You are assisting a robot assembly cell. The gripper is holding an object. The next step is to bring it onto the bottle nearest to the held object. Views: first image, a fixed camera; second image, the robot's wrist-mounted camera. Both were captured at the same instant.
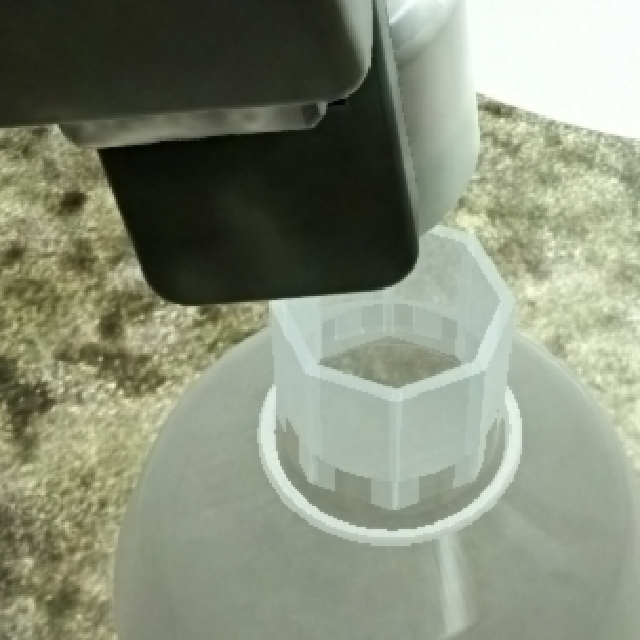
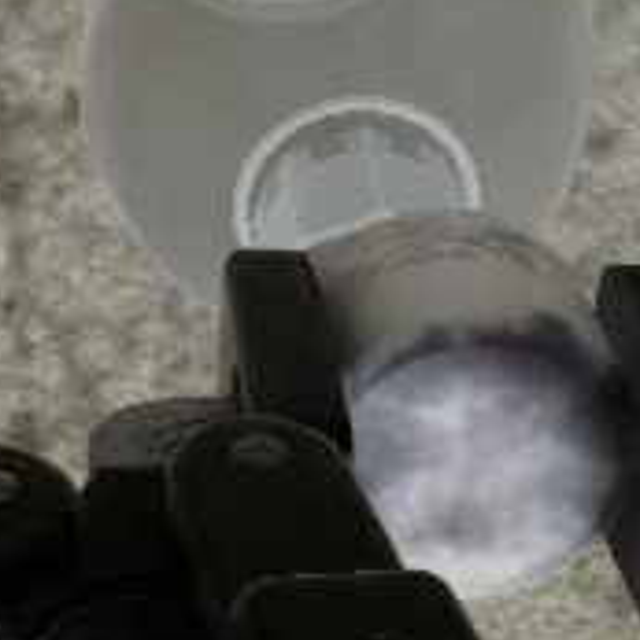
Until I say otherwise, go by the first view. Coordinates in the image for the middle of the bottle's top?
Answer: (393, 300)
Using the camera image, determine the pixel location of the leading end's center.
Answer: (317, 149)
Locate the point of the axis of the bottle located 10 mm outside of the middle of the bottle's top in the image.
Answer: (393, 232)
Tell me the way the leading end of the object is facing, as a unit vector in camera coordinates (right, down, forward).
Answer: [0.08, 0.64, 0.76]
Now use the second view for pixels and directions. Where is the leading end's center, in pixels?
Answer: (433, 348)
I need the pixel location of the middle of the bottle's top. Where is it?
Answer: (375, 307)
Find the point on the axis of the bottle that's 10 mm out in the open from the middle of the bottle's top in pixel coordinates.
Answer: (385, 360)
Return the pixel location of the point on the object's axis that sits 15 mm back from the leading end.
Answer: (459, 426)
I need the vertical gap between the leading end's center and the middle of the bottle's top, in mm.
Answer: 17.9
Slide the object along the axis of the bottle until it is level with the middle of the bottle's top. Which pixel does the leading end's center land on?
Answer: (410, 253)
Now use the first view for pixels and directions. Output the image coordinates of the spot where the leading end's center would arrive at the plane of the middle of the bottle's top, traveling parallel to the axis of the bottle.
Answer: (323, 277)
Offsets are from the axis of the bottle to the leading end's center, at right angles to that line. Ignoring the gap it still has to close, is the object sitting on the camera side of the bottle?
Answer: No
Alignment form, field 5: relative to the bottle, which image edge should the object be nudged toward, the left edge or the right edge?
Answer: Right edge
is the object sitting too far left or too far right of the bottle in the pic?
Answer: too far left
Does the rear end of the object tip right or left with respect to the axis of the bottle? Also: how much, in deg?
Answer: 5.8° left
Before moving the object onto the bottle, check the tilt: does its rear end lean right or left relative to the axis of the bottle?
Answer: Left
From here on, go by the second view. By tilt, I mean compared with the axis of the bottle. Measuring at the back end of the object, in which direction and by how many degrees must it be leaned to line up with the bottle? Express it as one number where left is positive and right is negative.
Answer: +2.3°
